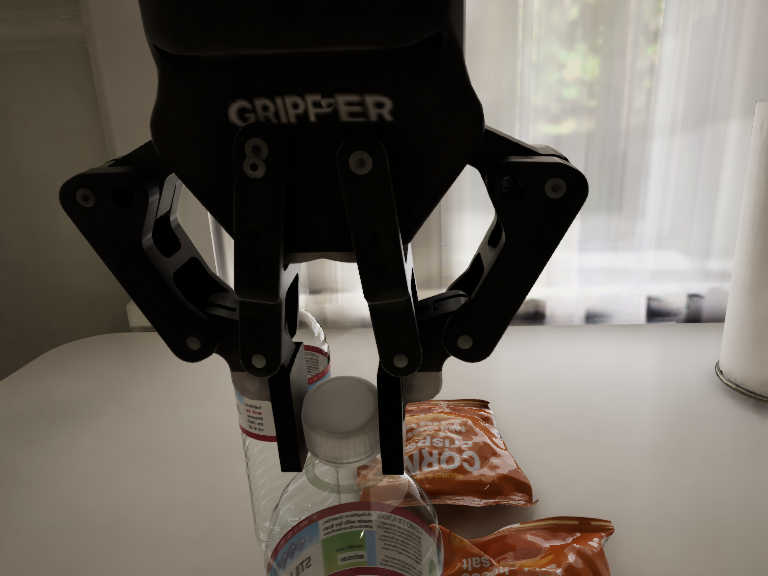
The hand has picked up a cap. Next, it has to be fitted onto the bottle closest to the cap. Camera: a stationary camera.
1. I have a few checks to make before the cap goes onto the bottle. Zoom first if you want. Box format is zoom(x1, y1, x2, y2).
zoom(250, 350, 420, 520)
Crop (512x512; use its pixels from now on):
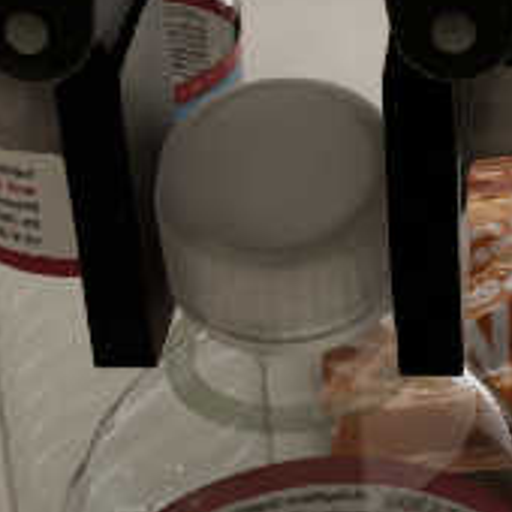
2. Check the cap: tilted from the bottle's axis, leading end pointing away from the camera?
yes
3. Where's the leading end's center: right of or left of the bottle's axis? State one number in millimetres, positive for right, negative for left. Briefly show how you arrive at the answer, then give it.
Leading end at (291, 249), bottle at (294, 338)
Gap along the axis ≈ 11.7 mm
Pushed straight on, it lands at (298, 338)
Its miss has a component of 3.7 px right
Scale that way ≈ 8.77 px/mm
Offset = 3.7 / 8.77 = 0.4 mm
Answer: 0.4
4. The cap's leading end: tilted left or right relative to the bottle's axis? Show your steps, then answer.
Leading end at (291, 249)
10 mm back along its center line: (283, 190)
If it were straight, that would be at (285, 170)
The difference has a component of 3.4 px left
At about 9.14 px/mm, that's 3.4 / 9.14 = 0.4 mm
Its upper end leans asin(0.4 / 10) = 2° that way, so its leading end points right
Answer: right
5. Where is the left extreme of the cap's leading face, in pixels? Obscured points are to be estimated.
(165, 265)
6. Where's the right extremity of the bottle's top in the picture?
(423, 324)
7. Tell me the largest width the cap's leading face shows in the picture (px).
251
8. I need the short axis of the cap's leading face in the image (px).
200
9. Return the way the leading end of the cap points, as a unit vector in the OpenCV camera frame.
[0.05, 0.80, 0.60]
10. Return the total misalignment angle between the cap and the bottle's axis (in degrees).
19
